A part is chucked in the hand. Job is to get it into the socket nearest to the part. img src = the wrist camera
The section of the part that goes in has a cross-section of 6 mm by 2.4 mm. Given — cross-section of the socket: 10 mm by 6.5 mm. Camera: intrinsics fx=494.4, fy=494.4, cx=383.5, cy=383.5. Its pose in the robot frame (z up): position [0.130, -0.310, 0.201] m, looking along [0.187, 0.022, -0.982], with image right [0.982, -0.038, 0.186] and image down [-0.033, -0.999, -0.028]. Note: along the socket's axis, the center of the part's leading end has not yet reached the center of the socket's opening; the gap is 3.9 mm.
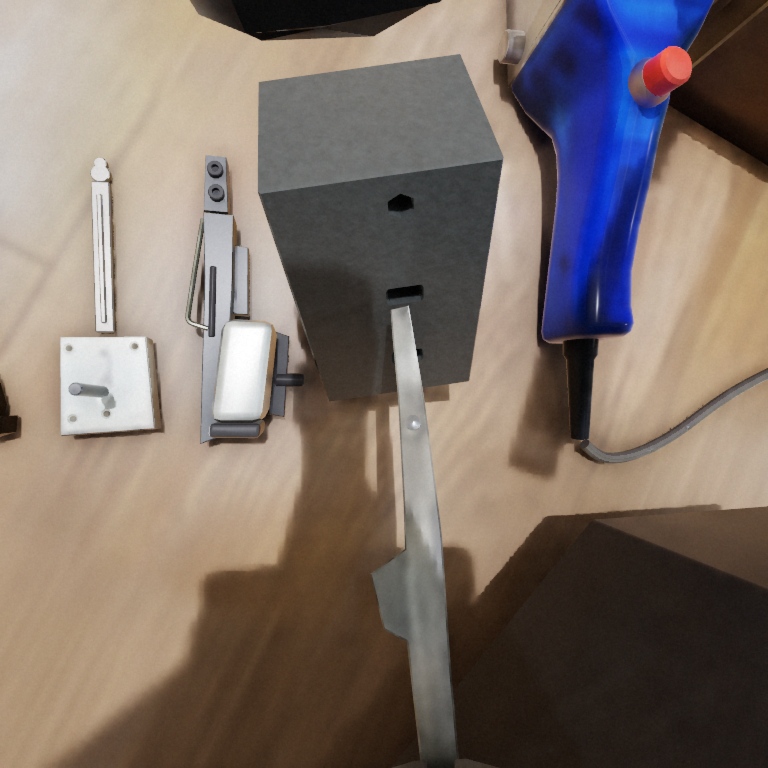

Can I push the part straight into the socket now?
Not yet. Tilt the part's rear end 4° right and 8° to the near side, pivoting on its leading end. Move the part 2.0 mm right. Then guide it straight in.
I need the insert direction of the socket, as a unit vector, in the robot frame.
[0.00, 0.86, -0.51]
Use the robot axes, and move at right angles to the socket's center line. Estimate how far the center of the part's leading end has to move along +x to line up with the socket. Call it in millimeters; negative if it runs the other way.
1.9
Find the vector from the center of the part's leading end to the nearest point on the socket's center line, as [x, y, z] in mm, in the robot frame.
[1.9, 0.4, 0.6]
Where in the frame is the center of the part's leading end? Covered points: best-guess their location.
(399, 308)
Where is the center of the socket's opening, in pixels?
(404, 295)
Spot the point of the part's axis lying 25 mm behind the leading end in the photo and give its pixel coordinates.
(408, 395)
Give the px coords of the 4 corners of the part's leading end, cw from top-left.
(390, 306), (408, 304), (409, 309), (390, 311)
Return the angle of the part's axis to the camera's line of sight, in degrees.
58°
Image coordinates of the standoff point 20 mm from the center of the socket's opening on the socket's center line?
(417, 356)
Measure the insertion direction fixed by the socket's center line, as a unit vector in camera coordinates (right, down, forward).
[-0.13, -0.84, 0.52]
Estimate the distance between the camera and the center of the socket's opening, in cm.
13.4 cm
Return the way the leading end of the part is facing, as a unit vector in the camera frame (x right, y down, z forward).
[-0.07, -0.91, 0.40]
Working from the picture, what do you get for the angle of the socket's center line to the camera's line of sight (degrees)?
49°
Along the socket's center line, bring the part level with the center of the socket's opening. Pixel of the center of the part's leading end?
(397, 297)
